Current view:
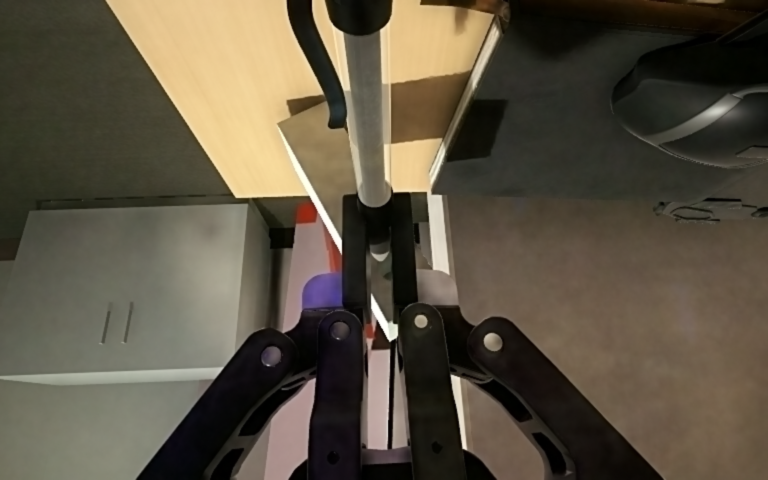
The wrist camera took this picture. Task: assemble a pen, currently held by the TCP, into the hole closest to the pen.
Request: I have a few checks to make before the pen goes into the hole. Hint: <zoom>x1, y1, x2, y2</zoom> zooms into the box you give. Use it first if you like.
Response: <zoom>330, 210, 450, 330</zoom>
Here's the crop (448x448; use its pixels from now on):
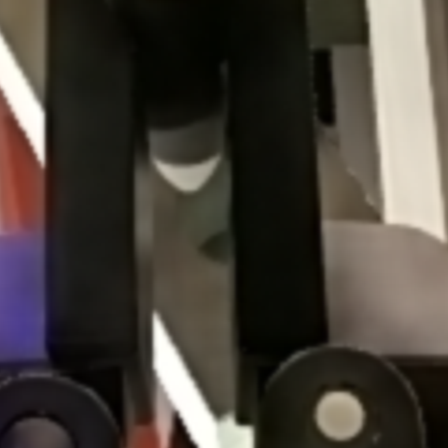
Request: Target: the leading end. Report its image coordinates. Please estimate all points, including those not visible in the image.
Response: (188, 176)
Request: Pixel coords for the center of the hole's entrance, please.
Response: (241, 204)
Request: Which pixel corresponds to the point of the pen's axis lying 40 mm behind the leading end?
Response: (173, 18)
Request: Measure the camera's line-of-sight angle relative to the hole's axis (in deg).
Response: 19°
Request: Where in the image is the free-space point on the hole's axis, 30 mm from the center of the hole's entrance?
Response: (239, 113)
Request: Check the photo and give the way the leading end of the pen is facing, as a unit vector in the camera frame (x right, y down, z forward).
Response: [0.02, 0.38, 0.93]
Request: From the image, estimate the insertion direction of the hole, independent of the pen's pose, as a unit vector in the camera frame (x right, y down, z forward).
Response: [0.03, 0.38, 0.93]
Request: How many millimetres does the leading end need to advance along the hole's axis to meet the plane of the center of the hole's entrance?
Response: 25 mm
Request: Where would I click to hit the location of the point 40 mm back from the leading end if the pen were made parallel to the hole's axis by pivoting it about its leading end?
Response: (171, 18)
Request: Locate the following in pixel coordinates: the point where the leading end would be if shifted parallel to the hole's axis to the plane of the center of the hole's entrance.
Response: (195, 245)
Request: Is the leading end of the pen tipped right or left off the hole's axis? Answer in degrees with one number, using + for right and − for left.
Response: 0
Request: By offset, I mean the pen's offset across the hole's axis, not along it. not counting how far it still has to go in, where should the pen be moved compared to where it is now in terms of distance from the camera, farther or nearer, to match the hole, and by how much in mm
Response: farther, 5 mm
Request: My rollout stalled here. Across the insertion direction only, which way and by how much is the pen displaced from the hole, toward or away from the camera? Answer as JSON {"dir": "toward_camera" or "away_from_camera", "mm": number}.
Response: {"dir": "toward_camera", "mm": 5}
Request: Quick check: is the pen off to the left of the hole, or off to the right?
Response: It's off to the left.
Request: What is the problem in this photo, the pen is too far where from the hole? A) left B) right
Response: A
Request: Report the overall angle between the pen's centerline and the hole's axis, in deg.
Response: 0°
